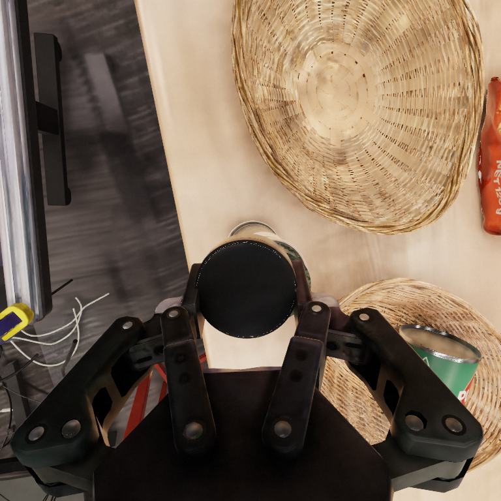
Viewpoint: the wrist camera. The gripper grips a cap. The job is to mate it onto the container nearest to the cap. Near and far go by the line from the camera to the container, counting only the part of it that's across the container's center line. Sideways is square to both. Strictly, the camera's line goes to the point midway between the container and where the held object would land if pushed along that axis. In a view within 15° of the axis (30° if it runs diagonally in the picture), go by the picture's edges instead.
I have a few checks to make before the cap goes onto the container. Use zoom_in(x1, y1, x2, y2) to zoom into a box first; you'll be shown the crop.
zoom_in(140, 180, 360, 400)
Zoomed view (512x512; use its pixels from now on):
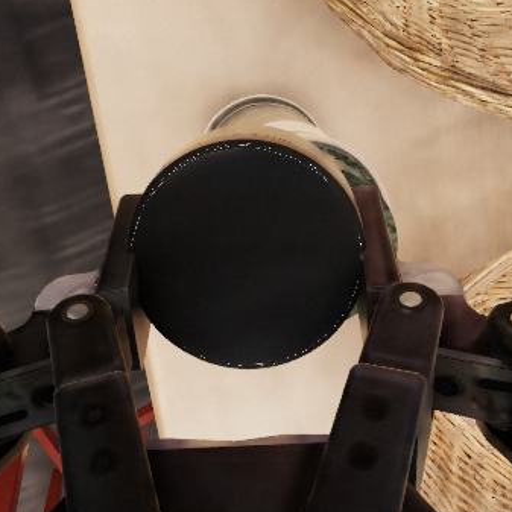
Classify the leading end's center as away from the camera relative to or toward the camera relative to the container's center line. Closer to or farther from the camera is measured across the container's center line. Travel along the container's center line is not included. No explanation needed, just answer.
toward
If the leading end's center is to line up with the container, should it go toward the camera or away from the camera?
away
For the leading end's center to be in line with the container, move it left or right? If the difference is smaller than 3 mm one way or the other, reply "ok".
right
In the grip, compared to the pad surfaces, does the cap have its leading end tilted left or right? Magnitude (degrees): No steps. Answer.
0.6 degrees right
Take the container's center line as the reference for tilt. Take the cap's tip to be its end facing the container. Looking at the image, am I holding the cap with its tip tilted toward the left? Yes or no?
No
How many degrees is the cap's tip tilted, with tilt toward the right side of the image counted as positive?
7.9°
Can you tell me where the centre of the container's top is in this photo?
[316, 248]
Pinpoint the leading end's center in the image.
[250, 231]
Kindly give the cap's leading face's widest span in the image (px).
218
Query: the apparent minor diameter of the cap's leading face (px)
208
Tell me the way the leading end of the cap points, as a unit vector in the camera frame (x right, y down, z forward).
[0.05, -0.20, 0.98]
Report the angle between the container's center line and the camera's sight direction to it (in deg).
20.5
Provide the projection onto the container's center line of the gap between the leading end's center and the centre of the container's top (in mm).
11.5
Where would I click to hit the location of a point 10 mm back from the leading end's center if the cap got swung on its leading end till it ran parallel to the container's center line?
[254, 245]
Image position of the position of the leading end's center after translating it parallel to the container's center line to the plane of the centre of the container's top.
[245, 218]
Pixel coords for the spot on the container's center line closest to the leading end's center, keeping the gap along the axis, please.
[324, 263]
